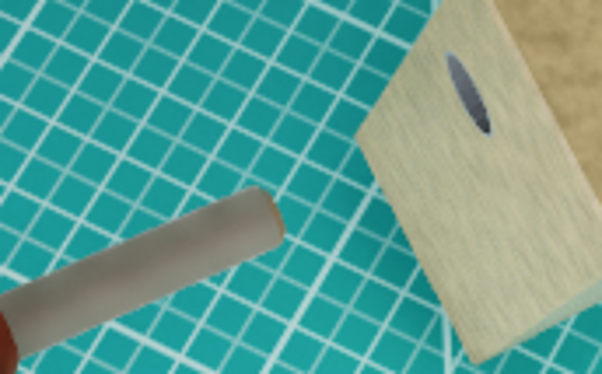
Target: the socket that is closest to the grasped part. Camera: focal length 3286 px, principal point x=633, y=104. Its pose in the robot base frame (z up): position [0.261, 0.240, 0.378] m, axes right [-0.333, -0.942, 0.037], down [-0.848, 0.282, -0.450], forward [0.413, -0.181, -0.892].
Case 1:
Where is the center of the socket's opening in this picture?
x=468, y=94
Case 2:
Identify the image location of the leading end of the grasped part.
x=274, y=212
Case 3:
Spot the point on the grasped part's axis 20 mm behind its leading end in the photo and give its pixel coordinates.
x=87, y=293
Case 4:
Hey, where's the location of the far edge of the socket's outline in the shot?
x=460, y=98
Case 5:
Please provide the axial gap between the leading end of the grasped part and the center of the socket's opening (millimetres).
23.2 mm
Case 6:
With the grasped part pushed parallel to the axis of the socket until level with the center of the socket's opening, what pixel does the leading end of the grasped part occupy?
x=480, y=109
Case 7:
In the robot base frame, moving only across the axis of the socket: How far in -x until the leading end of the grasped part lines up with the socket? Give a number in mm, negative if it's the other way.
-2.4
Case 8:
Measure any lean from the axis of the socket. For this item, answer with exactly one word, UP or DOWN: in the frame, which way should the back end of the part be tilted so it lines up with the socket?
DOWN
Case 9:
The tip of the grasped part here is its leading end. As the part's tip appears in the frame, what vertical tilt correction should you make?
Tip tilted up
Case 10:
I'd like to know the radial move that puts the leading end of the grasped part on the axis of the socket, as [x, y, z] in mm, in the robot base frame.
[2.4, 0.5, -0.8]
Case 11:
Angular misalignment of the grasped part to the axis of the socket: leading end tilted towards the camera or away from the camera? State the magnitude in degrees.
away, 3°
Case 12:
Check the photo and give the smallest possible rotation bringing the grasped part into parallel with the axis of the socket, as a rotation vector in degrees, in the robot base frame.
[-4, -1, 1]
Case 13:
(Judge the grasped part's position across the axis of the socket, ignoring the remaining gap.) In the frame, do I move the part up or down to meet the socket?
up
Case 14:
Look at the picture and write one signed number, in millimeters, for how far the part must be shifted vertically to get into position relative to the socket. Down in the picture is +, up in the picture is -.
-1.9 mm
